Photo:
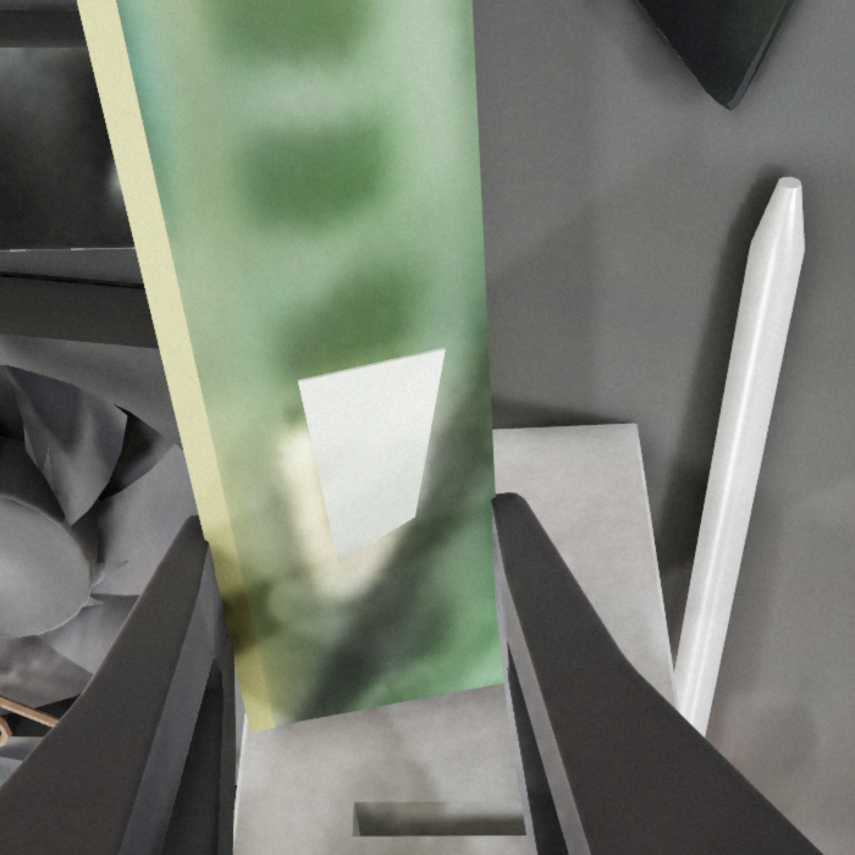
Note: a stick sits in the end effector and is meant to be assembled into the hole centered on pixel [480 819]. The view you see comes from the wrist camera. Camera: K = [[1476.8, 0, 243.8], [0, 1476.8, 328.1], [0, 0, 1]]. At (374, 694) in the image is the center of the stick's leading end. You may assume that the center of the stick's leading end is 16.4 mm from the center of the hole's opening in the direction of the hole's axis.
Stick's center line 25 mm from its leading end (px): (354, 552)
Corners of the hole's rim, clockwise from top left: (353, 801), (610, 801), (614, 837), (352, 836)
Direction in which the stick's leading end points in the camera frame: [0.14, 0.76, 0.64]
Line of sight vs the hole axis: 31°
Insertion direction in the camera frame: [0.16, 0.75, 0.64]
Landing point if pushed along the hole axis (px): (387, 772)
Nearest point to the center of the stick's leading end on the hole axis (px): (472, 740)
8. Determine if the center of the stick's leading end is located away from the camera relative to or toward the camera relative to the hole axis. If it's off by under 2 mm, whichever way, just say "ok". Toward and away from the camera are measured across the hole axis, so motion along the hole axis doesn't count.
Away
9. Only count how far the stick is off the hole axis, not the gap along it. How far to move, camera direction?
7.6 mm toward the camera.
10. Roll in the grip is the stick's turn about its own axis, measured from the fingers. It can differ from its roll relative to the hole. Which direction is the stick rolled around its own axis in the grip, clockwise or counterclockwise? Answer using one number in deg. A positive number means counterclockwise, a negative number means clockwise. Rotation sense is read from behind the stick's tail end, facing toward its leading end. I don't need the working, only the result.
9
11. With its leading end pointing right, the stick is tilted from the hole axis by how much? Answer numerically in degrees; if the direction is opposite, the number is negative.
-1
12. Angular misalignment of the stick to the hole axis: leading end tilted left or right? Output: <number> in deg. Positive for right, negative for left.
-1
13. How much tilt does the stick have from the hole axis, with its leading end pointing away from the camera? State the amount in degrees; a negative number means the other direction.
0
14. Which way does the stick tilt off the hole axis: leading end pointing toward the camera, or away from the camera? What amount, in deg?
0°
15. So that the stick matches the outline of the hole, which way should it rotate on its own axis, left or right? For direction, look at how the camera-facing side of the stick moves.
Left
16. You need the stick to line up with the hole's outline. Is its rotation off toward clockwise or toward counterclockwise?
It's off toward counterclockwise.
